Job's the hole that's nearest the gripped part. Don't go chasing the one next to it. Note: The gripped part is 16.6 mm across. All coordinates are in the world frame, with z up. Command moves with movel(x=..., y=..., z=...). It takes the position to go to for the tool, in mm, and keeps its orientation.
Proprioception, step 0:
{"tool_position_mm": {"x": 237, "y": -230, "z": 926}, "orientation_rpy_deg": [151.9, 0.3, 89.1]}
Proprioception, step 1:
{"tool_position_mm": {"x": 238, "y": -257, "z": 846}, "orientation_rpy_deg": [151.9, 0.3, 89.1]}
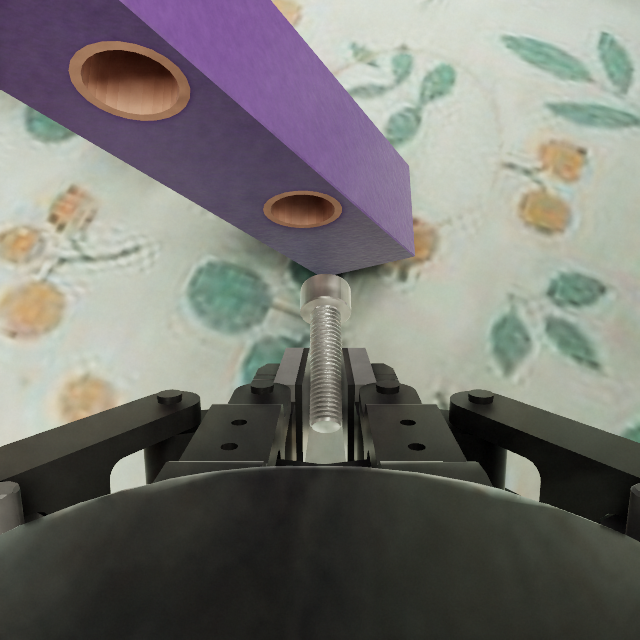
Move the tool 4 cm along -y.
movel(x=238, y=-297, z=846)
